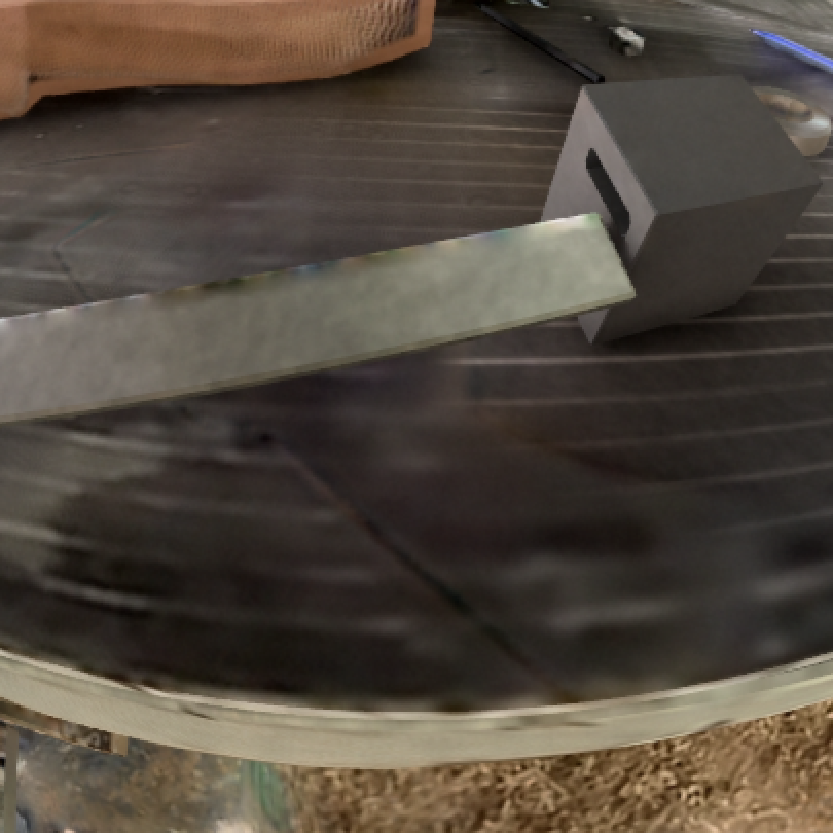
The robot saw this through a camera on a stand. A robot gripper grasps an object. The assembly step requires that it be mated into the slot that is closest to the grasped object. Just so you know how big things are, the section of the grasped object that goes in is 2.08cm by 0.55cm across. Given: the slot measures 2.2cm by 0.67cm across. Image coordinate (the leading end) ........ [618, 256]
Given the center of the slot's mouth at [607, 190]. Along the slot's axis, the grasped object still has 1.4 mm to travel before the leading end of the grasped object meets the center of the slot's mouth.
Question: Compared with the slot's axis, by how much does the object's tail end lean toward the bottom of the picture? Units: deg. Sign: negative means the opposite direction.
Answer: 2

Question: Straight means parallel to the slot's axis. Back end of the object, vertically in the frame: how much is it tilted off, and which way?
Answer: 2°, down

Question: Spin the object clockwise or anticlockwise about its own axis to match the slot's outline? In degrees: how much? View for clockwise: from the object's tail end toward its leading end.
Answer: 11° anticlockwise

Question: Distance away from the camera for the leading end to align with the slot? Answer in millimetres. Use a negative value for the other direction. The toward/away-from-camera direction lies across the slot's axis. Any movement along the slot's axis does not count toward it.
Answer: 2

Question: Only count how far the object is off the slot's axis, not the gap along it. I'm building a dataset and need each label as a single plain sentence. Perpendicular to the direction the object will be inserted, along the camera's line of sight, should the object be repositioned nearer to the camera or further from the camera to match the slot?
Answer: It should be repositioned further from the camera.

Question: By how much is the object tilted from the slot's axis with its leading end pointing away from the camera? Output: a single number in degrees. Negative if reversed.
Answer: -4

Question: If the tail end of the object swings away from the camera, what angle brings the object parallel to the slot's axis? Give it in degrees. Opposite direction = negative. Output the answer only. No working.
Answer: -4

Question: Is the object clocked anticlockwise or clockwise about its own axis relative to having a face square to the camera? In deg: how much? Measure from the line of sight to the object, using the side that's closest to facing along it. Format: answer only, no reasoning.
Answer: 19° anticlockwise

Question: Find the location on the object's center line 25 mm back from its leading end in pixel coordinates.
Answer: [506, 283]

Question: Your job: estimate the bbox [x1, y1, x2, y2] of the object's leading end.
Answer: [601, 213, 637, 301]

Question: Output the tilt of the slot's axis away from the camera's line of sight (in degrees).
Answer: 63

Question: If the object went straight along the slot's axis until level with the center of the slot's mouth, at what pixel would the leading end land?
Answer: [624, 255]
